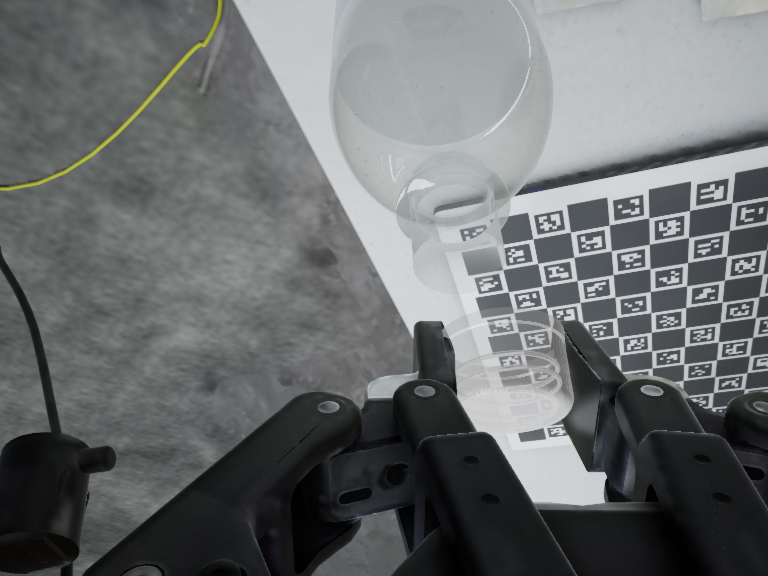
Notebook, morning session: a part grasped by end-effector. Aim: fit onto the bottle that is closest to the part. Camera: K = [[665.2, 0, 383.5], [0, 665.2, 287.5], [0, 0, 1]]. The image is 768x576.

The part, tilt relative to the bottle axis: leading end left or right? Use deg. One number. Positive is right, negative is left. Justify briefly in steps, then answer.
Leading end at (500, 338)
10 mm back along its center line: (504, 375)
If it were straight, that would be at (505, 371)
The difference has a component of 1.8 px left
At about 4.24 px/mm, that's 1.8 / 4.24 = 0.4 mm
Its rear end leans asin(0.4 / 10) = 2° that way, so its leading end points right
=> +2
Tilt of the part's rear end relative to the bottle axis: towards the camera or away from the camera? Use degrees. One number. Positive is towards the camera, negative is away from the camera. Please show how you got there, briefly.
If it were straight, the part would be seen about 52° from end-on
It's seen about 63° from end-on
Its rear end leans 63 - 52 = 11° away from the camera, so its leading end points towards the camera
=> -11
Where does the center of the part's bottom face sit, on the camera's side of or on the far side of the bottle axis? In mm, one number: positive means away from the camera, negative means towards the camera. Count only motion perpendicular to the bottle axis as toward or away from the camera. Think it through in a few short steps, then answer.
Leading end at (500, 338), bottle at (453, 214)
Gap along the axis ≈ 34.2 mm
Pushed straight on, it lands at (484, 243)
Its miss has a component of 34.1 px away from the camera
Scale that way ≈ 2.66 px/mm
Offset = 34.1 / 2.66 = 12.8 mm
=> +12.8
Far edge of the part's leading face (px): (503, 365)
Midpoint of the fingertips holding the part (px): (494, 353)
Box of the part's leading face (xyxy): [437, 307, 564, 365]
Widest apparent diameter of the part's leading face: 127 px
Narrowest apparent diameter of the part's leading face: 58 px
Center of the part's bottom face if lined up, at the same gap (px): (464, 309)
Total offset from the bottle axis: 14.8 mm
